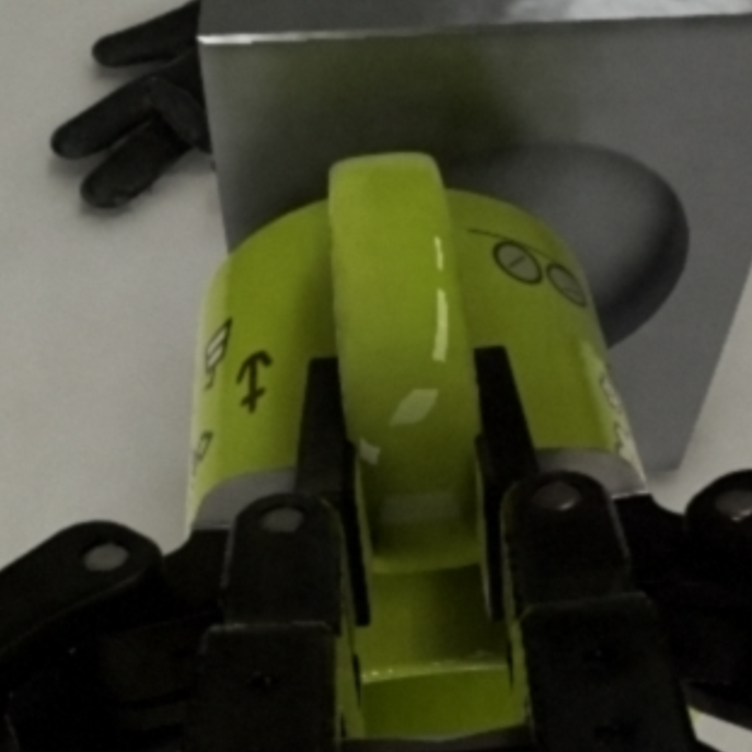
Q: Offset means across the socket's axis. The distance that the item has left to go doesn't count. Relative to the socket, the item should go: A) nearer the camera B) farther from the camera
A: B

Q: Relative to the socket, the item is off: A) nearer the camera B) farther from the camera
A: A

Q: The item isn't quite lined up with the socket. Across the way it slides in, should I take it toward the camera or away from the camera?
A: away

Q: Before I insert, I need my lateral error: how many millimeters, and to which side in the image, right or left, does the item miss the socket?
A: 27.5 mm, left
